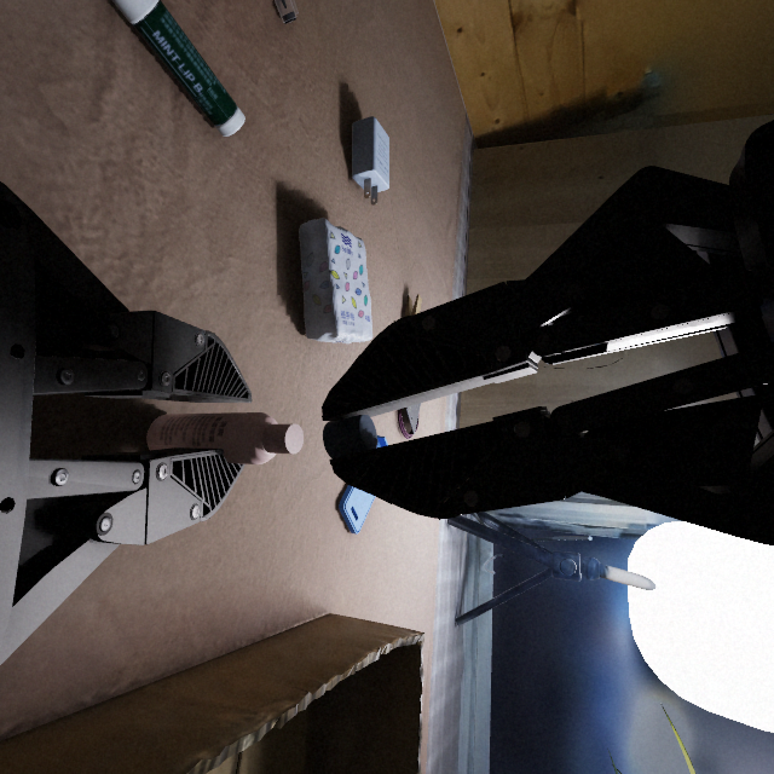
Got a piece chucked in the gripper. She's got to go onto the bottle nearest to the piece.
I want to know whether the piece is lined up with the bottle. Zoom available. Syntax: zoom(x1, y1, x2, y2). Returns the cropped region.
zoom(260, 370, 400, 510)
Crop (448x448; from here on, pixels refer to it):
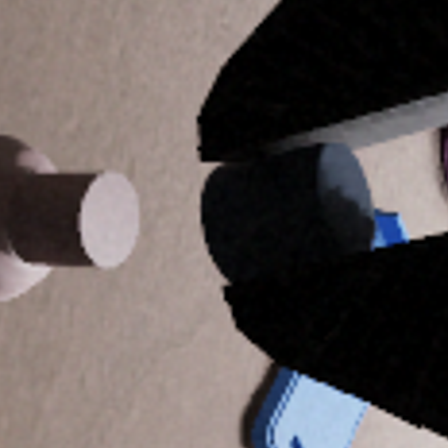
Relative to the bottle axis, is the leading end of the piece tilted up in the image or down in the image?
Down
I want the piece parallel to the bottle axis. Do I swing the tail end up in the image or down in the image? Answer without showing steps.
Down
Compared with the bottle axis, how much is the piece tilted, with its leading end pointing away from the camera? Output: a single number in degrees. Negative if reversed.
-1
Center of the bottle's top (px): (111, 219)
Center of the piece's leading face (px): (233, 227)
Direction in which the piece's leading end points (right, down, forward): [-0.89, 0.26, 0.37]
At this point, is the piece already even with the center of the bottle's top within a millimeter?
No
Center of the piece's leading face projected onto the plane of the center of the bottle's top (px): (120, 225)
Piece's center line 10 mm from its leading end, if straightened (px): (308, 228)
